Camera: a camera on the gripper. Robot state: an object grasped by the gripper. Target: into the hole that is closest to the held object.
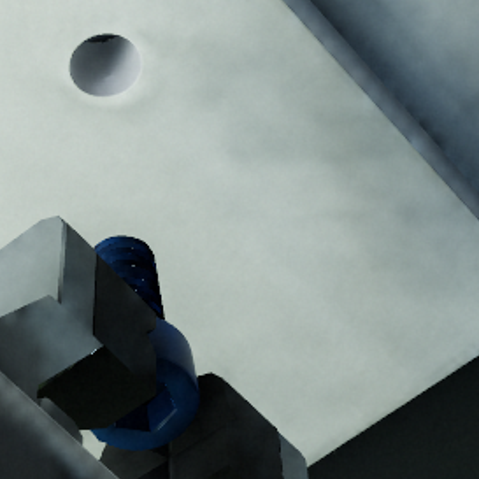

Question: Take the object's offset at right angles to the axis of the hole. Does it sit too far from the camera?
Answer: Yes.
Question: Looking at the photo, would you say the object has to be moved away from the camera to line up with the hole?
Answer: No
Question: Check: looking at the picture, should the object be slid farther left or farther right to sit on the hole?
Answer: Farther right
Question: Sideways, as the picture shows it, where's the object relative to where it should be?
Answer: Too far left
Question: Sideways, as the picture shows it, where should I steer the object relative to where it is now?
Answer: Further right
